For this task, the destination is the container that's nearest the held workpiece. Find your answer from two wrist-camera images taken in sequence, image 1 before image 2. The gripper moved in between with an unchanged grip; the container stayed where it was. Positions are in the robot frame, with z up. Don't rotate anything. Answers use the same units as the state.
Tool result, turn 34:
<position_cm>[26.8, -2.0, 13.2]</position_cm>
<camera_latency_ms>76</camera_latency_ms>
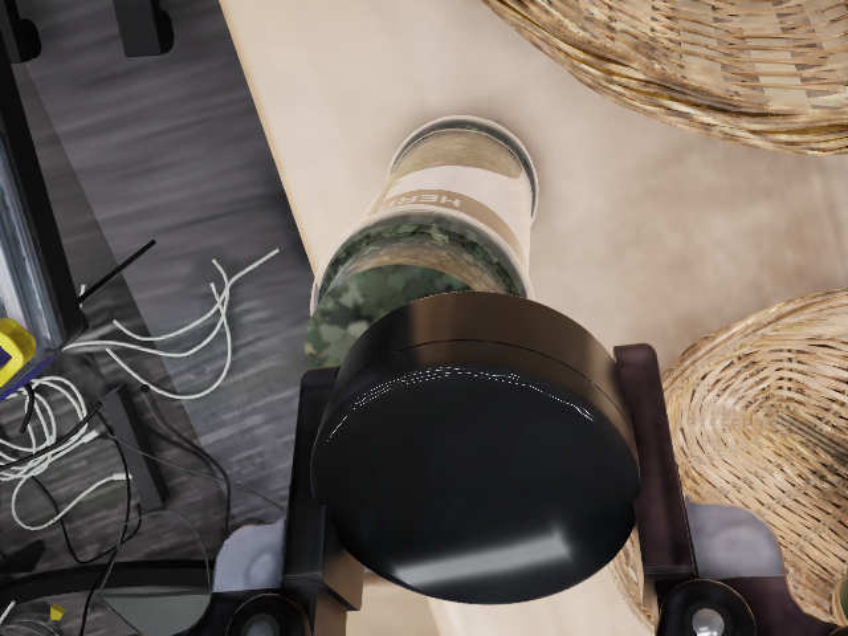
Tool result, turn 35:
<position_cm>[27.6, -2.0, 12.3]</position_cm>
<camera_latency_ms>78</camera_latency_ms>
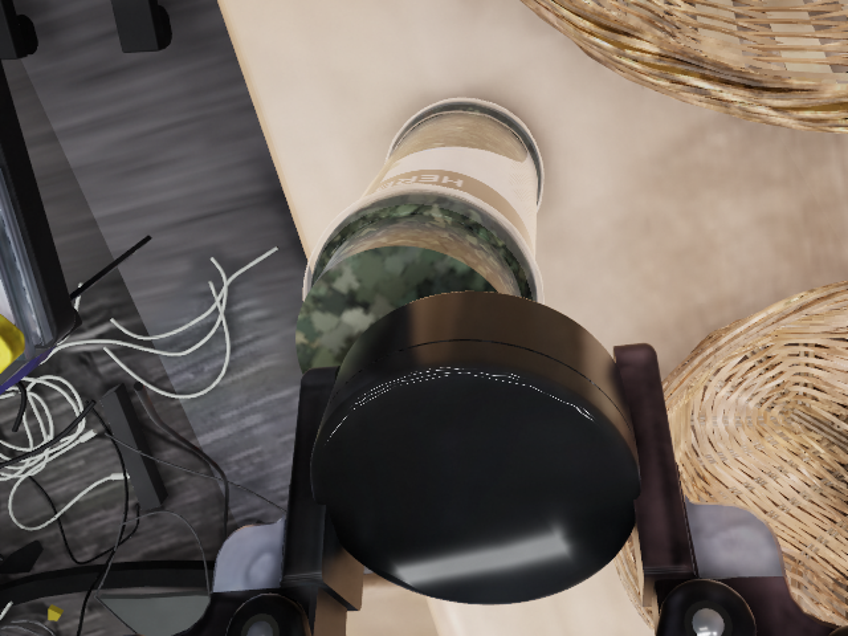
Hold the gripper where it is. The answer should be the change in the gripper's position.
[0.0, 0.0, 0.0]
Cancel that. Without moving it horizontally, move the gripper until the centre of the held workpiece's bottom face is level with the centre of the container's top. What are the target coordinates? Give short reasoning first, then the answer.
Now at [27.6, -2.0, 12.3]
Move by [0.0, 0.0, -1.1]
x: 27.6 + 0.0 = 27.6
y: -2.0 + 0.0 = -2.0
z: 12.3 - 1.1 = 11.2
=> [27.6, -2.0, 11.2]
